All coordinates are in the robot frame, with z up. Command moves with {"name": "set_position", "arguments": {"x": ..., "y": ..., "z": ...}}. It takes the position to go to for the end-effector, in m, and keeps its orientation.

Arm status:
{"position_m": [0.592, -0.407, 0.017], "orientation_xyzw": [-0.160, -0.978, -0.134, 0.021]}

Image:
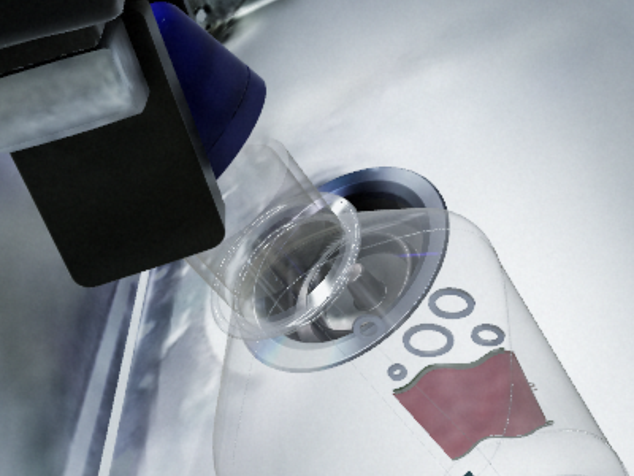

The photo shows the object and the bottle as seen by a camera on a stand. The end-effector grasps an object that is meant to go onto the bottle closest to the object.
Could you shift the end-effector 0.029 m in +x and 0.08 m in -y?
{"name": "set_position", "arguments": {"x": 0.621, "y": -0.487, "z": 0.017}}
